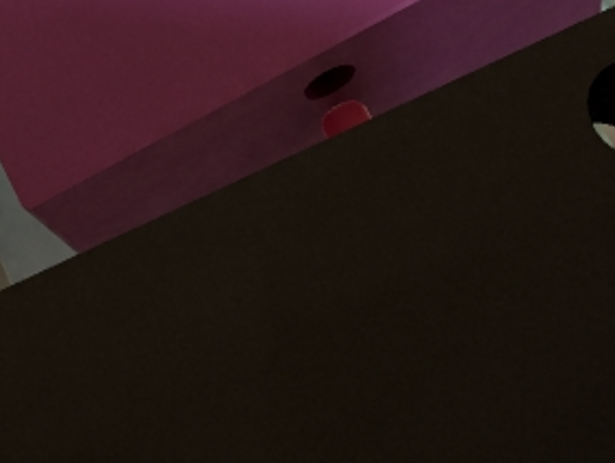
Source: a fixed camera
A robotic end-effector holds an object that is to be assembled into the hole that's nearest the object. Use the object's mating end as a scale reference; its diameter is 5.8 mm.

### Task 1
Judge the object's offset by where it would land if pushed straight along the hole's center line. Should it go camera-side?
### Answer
Yes.
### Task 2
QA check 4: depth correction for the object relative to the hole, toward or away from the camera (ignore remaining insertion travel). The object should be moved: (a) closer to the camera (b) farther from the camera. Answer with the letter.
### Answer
a
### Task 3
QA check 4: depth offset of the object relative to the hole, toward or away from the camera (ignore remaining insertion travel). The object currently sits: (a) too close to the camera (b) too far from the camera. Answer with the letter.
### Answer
b
